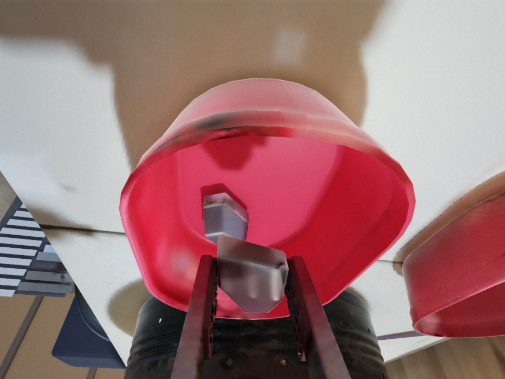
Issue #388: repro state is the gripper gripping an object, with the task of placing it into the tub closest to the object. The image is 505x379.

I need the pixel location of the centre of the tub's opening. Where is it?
(251, 268)
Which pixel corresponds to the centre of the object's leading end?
(251, 268)
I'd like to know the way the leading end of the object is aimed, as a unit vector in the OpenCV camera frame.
[0.02, -0.62, 0.78]
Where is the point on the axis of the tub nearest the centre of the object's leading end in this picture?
(251, 286)
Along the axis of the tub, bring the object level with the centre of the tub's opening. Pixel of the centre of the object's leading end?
(250, 249)
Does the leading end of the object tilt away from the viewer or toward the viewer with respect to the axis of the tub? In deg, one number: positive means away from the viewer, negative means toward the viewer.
11
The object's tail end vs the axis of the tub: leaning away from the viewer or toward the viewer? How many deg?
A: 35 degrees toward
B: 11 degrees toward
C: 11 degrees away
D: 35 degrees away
B
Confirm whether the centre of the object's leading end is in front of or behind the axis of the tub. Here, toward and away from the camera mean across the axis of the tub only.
in front
